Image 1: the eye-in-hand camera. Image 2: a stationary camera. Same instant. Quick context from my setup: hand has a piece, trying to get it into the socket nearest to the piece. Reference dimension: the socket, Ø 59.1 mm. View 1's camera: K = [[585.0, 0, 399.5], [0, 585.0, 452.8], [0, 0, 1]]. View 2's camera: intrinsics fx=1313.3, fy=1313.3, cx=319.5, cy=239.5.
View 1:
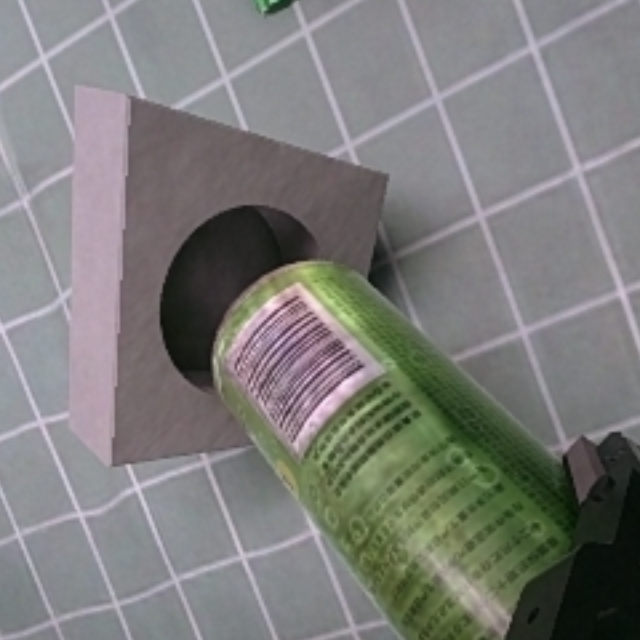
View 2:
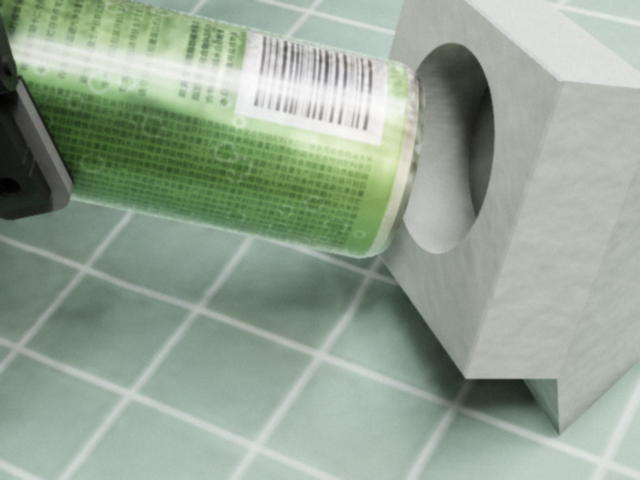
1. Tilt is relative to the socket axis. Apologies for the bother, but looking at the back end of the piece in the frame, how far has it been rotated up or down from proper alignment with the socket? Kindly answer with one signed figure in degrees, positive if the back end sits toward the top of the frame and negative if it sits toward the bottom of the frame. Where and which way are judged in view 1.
-16°
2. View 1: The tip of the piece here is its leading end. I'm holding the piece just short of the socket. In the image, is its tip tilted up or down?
Up
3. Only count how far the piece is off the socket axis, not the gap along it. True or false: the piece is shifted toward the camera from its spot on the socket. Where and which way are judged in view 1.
False
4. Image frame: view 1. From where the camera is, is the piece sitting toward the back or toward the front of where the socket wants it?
back
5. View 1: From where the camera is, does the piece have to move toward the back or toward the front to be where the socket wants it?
front
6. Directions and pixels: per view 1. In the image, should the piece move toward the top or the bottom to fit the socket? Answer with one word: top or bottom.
top
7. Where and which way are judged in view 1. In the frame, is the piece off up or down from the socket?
down
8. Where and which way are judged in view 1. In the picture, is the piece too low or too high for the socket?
It's too low in the picture.
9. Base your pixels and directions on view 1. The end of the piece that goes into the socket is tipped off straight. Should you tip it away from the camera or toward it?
away
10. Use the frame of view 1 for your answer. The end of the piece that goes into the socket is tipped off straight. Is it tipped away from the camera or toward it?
toward
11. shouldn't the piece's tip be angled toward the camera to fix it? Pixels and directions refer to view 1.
no
